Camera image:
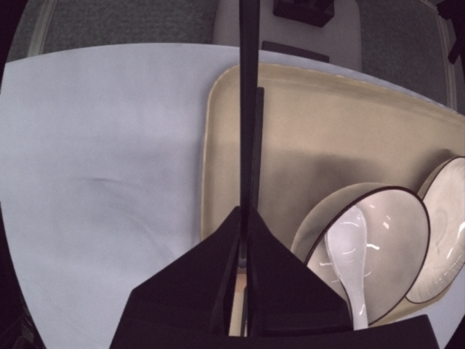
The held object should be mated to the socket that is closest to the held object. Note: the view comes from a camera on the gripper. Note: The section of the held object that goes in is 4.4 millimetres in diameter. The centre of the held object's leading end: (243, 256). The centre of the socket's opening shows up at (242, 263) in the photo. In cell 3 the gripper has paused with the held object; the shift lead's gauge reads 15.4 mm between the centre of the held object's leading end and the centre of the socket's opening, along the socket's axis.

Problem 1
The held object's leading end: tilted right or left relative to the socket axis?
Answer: right

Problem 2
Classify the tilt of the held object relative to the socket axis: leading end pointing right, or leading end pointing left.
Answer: right

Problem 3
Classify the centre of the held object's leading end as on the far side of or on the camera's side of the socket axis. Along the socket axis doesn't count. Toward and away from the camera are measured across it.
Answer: camera's side

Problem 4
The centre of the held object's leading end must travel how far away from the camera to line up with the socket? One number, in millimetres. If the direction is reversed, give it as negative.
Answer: 3.2
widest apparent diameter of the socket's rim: 10 px
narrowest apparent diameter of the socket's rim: 9 px
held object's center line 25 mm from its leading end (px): (244, 233)
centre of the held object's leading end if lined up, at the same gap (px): (246, 252)
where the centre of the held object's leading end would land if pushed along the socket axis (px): (239, 267)
